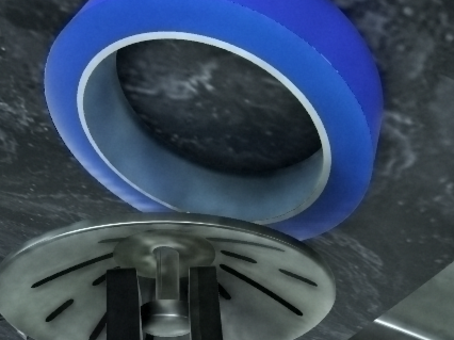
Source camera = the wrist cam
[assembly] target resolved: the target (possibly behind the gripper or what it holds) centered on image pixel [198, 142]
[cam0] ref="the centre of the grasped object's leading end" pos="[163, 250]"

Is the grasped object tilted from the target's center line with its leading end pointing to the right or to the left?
Left

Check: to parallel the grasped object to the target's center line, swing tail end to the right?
No

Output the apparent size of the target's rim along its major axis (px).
253 px

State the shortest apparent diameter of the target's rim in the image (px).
164 px

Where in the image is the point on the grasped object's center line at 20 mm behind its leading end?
[163, 321]

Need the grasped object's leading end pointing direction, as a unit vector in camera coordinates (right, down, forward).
[-0.02, -0.90, 0.44]

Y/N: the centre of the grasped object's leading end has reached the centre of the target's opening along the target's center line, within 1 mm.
No

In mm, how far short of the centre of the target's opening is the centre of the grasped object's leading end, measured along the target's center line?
38.7 mm

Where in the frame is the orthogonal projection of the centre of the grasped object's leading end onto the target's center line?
[150, 246]

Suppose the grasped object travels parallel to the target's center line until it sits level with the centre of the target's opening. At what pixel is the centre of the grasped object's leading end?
[209, 146]

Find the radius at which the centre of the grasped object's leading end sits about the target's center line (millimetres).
3.6 mm
